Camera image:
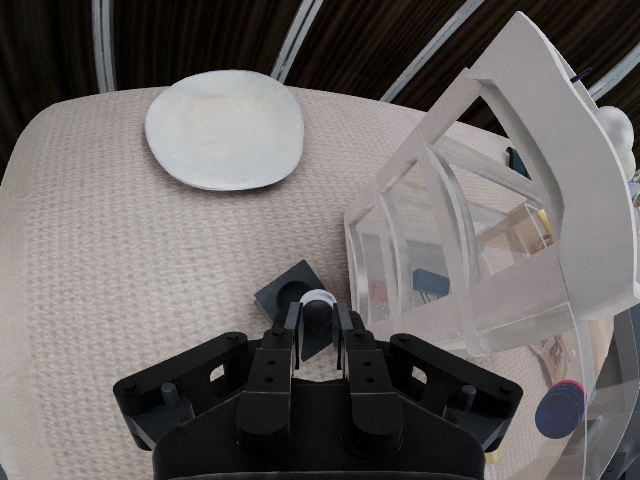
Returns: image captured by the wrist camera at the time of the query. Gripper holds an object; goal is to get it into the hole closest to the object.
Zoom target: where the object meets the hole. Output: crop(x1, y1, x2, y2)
crop(260, 260, 390, 390)
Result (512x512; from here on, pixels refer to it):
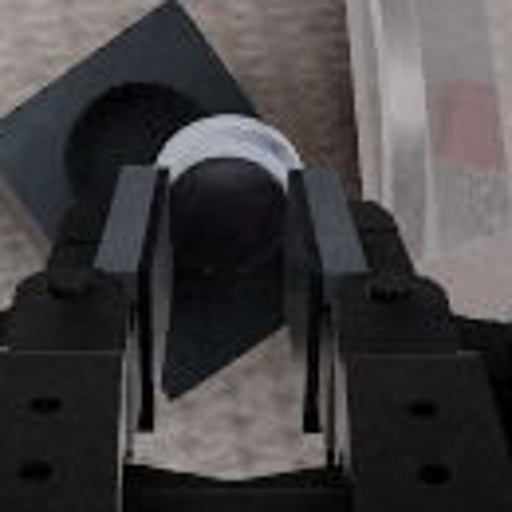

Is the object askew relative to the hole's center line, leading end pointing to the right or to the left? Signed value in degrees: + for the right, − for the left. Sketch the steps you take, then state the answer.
Leading end at (228, 182)
10 mm back along its center line: (228, 213)
If it were straight, that would be at (229, 190)
The difference has a component of 0.3 px to the left
At about 6.99 px/mm, that's 0.3 / 6.99 = 0.0 mm
Its back end leans asin(0.0 / 10) = 0° that way
=> 0

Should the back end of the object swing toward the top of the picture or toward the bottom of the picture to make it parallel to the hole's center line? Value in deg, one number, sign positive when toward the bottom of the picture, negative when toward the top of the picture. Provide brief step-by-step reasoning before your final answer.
Leading end at (228, 182)
10 mm back along its center line: (228, 213)
If it were straight, that would be at (229, 190)
The difference has a component of 23.4 px toward the bottom of the picture
At about 6.84 px/mm, that's 23.4 / 6.84 = 3.4 mm
Its back end leans asin(3.4 / 10) = 20° that way, so its leading end points toward the top of the picture
=> -20

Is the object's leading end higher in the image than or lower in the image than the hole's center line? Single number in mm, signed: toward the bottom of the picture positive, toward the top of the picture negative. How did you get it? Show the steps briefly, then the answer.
Leading end at (228, 182), hole at (142, 161)
Gap along the axis ≈ 10.0 mm
Pushed straight in, it lands at (227, 174)
Its miss has a component of 12.3 px toward the bottom of the picture
Scale that way ≈ 6.13 px/mm
Offset = 12.3 / 6.13 = 2.0 mm
=> 2.0

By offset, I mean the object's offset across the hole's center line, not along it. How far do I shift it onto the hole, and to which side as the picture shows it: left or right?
13.7 mm to the left

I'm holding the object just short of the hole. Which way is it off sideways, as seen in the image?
Right.
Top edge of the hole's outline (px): (142, 82)
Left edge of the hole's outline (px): (63, 160)
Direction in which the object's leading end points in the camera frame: [-0.01, -0.23, 0.97]
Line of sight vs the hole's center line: 7 degrees
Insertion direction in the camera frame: [-0.02, 0.11, 0.99]
